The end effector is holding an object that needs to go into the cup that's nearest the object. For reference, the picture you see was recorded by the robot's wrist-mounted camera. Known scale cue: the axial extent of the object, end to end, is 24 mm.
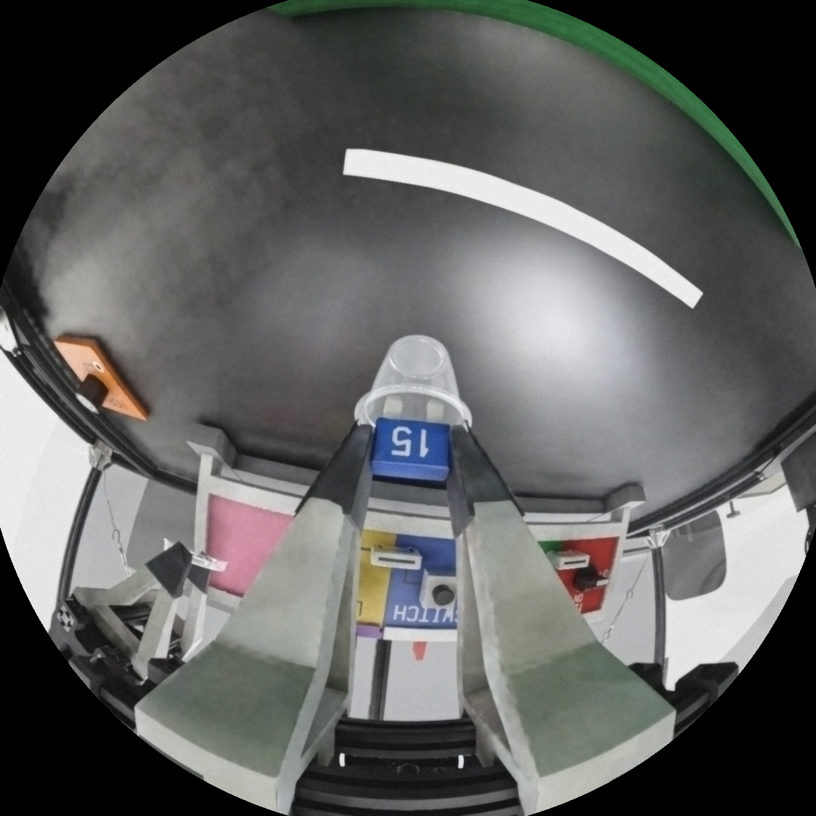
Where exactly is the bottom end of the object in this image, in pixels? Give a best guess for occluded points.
(415, 397)
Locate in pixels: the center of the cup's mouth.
(412, 424)
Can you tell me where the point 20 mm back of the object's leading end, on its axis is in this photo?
(410, 459)
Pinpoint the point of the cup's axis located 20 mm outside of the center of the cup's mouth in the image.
(408, 474)
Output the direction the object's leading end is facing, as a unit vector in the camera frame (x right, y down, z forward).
[0.08, -0.81, 0.58]
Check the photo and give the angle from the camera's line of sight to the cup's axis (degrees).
58°
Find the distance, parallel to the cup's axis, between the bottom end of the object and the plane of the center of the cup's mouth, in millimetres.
5.2 mm
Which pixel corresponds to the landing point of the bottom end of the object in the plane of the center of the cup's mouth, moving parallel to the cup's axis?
(416, 384)
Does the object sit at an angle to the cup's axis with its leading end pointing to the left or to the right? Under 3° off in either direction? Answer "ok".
ok
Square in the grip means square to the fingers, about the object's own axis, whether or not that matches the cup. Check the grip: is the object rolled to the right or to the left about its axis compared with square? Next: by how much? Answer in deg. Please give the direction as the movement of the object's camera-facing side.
right, 3°
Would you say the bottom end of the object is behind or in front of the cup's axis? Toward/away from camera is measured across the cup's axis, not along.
in front
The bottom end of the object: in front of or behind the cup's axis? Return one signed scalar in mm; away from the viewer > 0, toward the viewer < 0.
-23.4
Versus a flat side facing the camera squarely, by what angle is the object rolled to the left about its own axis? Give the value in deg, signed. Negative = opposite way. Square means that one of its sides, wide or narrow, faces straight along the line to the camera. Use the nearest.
-2
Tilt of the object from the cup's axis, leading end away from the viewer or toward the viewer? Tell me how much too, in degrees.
0°
